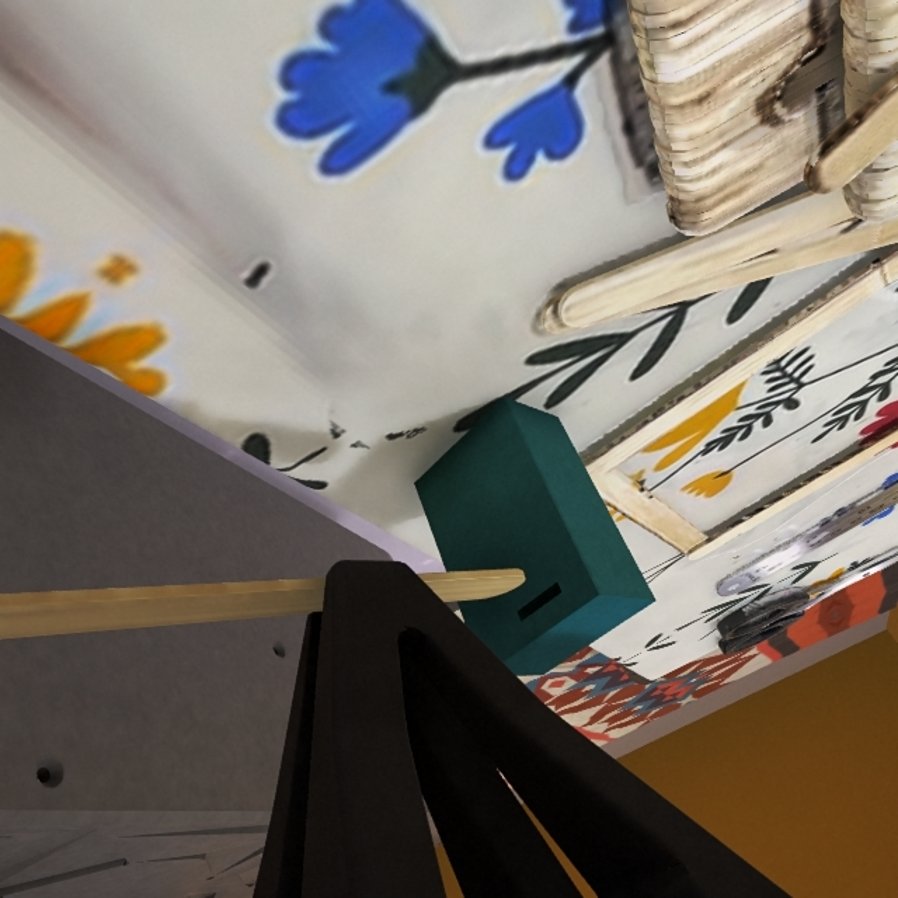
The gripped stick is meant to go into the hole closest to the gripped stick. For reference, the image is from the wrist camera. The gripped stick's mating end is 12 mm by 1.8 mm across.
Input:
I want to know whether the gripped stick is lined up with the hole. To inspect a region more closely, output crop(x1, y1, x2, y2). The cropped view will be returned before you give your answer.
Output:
crop(450, 490, 620, 660)
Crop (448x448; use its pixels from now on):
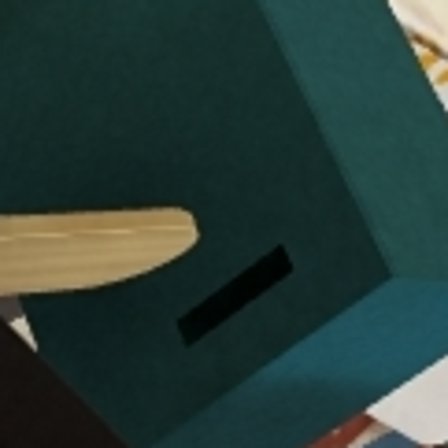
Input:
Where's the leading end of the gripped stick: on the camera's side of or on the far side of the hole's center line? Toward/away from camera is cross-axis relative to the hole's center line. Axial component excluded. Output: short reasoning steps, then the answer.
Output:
Leading end at (175, 245), hole at (233, 296)
Gap along the axis ≈ 9.9 mm
Pushed straight in, it lands at (253, 254)
Its miss has a component of 17.2 px towards the camera
Scale that way ≈ 9.72 px/mm
Offset = 17.2 / 9.72 = 1.8 mm
So: camera's side
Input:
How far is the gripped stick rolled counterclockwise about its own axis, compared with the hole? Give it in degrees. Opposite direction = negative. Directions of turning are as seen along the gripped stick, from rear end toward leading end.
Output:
-8
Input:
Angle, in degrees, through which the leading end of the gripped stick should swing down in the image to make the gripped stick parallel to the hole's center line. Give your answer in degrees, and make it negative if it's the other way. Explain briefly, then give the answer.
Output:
Leading end at (175, 245)
10 mm back along its center line: (80, 252)
If it were straight, that would be at (88, 236)
The difference has a component of 16.6 px down in the image
At about 13.62 px/mm, that's 16.6 / 13.62 = 1.2 mm
Its rear end leans asin(1.2 / 10) = 7° that way, so its leading end points up in the image
So: +7
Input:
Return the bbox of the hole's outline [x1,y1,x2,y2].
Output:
[175, 242, 294, 348]
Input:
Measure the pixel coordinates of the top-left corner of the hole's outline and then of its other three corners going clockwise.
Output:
(175, 321), (282, 242), (294, 270), (186, 348)
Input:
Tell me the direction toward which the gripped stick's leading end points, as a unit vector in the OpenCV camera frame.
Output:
[0.77, 0.07, 0.64]
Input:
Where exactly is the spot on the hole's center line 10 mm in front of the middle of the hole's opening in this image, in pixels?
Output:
(153, 289)
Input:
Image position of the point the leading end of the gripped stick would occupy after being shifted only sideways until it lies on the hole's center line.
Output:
(154, 289)
